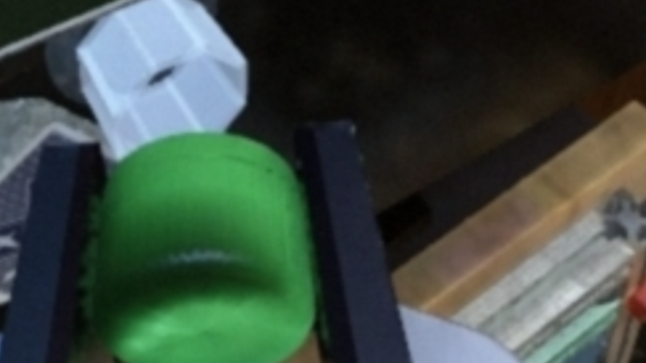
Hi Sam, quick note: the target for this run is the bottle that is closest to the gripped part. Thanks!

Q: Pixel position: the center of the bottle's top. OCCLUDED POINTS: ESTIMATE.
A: [183, 109]

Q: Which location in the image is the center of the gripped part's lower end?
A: [201, 197]

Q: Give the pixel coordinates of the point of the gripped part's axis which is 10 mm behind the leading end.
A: [203, 270]

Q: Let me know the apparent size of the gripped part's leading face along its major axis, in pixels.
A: 195

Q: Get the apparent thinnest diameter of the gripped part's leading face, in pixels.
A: 126

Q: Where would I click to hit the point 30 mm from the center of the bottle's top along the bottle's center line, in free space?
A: [316, 318]

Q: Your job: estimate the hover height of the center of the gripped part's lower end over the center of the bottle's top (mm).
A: 5.8

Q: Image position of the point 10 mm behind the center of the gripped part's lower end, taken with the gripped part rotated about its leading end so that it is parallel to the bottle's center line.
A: [239, 262]

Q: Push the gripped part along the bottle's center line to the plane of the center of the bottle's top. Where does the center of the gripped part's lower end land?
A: [182, 164]

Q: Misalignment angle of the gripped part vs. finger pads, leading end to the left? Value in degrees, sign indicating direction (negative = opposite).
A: 0

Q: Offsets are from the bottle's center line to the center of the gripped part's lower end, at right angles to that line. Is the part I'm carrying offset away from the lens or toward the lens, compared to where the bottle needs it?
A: It's offset away from the lens.

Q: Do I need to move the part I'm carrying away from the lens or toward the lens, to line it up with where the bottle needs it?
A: I need to move it toward the lens.

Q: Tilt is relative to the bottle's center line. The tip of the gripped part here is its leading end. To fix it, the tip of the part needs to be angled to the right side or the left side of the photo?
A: It needs to be angled to the left side.
